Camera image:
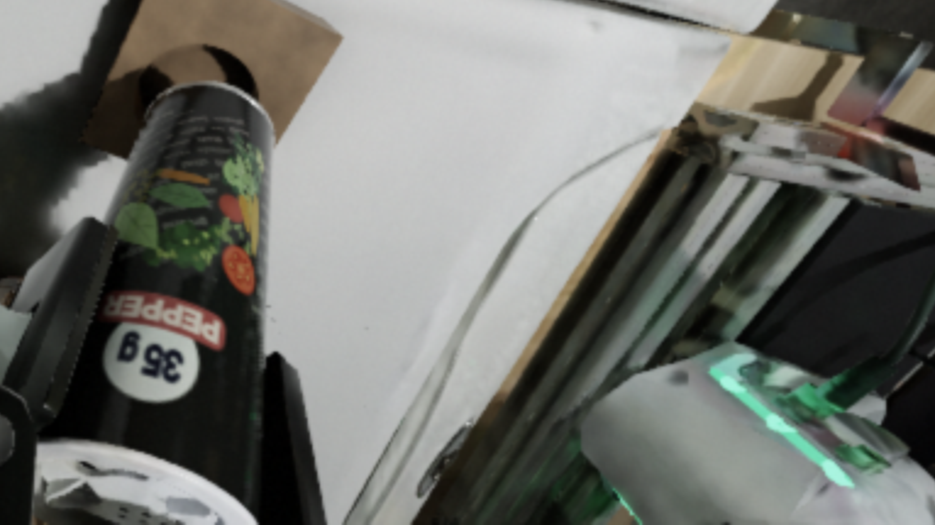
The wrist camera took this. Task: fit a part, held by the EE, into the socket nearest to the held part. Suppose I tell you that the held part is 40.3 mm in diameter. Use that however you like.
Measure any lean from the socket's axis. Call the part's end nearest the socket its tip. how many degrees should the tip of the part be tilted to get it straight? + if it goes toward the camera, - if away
-9.8°
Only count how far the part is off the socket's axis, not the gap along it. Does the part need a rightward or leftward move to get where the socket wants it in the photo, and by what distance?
Leftward, 3.4 mm
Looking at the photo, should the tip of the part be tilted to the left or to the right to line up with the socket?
To the left.
